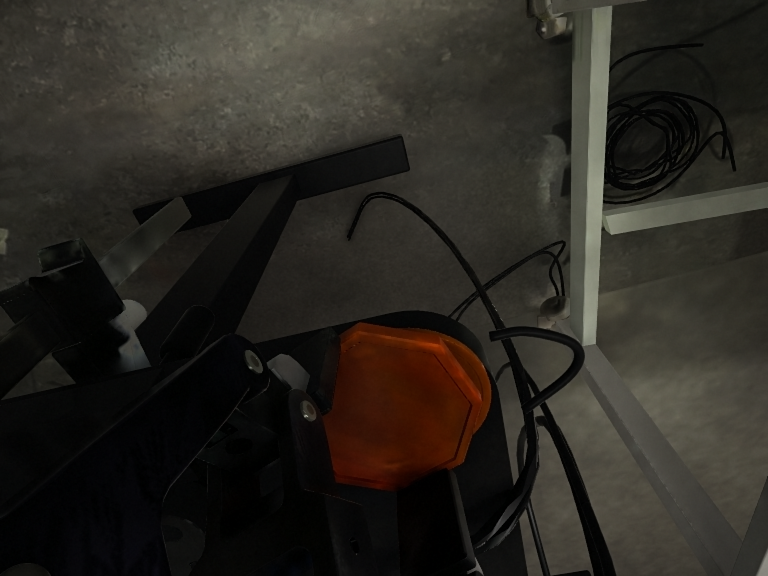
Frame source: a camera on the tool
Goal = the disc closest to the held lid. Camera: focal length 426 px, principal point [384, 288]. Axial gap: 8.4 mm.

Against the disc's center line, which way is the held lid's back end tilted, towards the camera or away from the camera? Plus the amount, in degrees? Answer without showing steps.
towards, 7 degrees
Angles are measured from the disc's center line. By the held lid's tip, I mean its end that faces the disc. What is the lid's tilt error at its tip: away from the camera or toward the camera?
The tip is off by 7° away from the camera.
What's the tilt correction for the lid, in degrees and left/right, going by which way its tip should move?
3° left
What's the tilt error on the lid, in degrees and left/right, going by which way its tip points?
3° right
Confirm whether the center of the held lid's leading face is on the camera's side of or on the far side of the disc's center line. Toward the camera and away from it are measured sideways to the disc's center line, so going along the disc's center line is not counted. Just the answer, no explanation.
camera's side
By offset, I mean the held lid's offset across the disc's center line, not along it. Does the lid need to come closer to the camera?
No.
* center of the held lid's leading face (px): [382, 406]
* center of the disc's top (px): [403, 404]
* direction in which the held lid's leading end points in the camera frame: [0.03, -0.39, 0.92]
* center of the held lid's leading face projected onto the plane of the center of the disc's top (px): [382, 389]
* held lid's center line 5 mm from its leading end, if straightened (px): [383, 417]
